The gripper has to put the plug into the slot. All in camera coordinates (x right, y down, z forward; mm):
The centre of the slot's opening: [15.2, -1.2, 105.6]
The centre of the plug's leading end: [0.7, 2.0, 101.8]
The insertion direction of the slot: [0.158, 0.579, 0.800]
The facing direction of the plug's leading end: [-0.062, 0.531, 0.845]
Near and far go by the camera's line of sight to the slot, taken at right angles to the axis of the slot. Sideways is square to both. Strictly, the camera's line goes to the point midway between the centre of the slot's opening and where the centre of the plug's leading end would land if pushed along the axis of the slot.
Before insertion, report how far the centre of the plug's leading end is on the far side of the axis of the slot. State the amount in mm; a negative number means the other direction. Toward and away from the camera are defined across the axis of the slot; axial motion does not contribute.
-4

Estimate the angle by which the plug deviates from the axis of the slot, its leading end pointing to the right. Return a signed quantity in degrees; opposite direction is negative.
-12

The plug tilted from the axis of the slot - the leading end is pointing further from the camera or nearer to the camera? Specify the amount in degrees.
5° further

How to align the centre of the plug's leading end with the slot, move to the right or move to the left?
Right
